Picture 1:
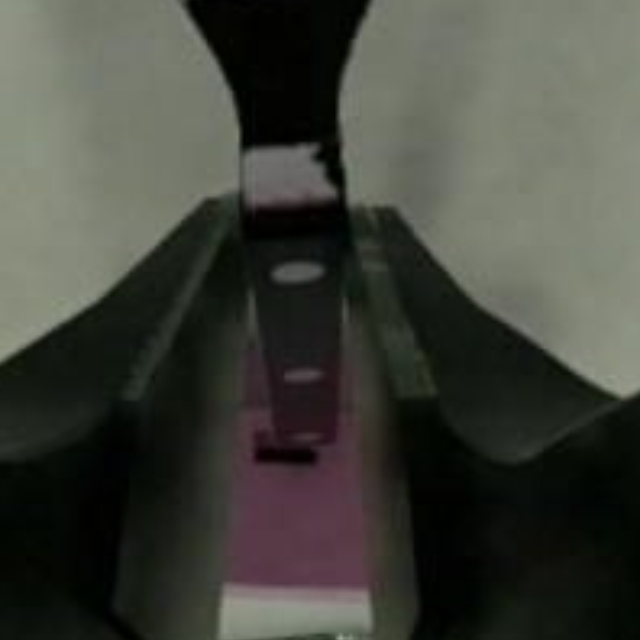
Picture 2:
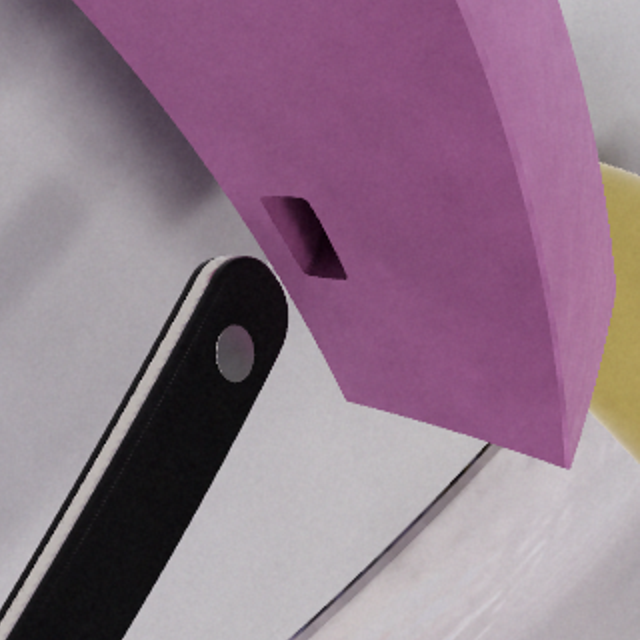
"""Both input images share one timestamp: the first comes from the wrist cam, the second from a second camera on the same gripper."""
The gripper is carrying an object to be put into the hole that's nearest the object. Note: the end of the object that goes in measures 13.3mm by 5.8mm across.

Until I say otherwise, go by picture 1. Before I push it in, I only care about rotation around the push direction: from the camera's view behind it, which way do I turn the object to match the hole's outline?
Clockwise
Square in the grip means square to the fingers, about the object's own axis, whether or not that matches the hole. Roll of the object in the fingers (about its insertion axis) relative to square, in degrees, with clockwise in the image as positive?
-5°
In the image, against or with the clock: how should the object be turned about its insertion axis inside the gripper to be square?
with the clock
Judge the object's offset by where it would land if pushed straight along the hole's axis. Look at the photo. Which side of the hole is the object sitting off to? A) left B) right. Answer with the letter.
B
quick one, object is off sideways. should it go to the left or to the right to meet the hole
to the left
